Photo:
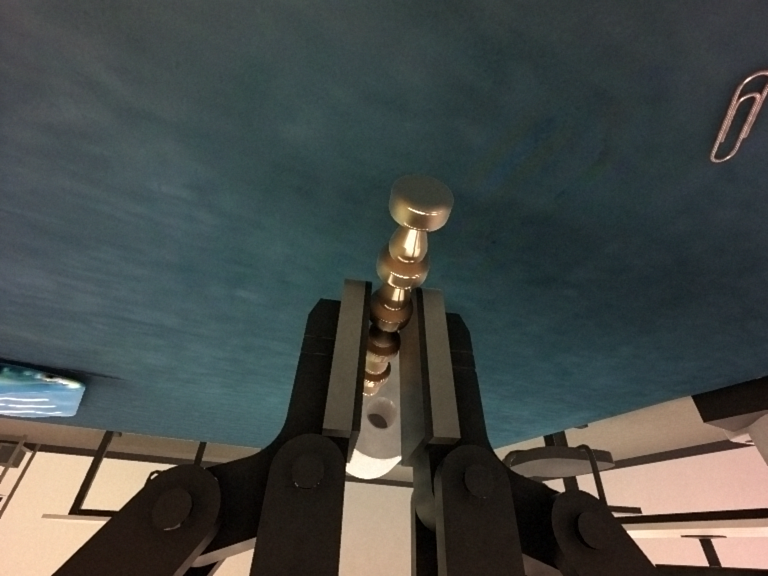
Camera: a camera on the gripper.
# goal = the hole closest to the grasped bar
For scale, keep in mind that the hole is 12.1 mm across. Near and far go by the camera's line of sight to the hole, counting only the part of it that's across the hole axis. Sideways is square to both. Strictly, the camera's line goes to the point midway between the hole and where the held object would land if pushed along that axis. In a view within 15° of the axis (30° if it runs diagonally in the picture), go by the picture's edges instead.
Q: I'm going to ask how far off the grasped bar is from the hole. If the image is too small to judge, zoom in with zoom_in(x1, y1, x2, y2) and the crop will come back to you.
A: zoom_in(290, 320, 410, 440)
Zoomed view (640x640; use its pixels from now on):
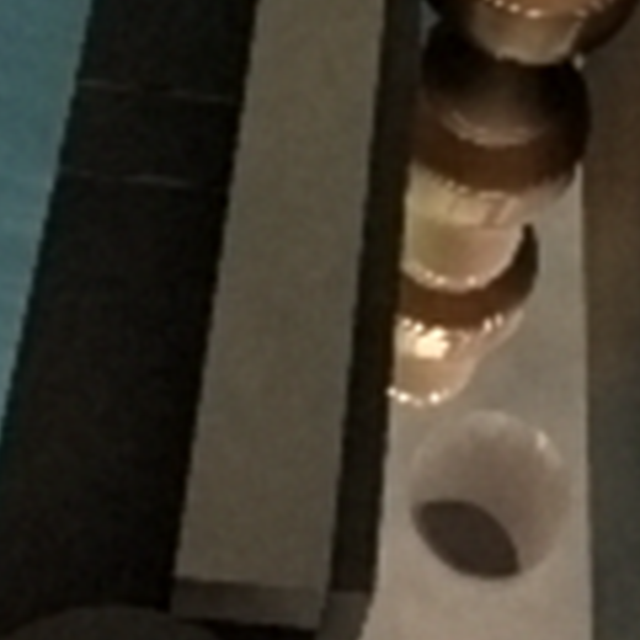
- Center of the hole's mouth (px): (489, 493)
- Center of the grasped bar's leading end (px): (413, 361)
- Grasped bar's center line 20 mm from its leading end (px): (456, 210)
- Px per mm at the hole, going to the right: 13.8
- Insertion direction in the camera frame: [-0.16, 0.57, 0.80]
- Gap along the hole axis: 22.2 mm
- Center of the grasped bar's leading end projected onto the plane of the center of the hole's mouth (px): (376, 469)
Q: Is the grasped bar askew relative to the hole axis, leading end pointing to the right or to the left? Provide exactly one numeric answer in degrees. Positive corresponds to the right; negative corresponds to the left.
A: 2
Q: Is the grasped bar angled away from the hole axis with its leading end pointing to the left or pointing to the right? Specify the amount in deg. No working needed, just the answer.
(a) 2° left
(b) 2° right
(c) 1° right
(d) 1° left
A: b
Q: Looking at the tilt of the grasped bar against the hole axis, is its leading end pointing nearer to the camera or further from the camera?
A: Nearer
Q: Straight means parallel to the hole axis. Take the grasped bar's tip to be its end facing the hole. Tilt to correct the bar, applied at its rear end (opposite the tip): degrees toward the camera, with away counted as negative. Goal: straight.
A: 4°
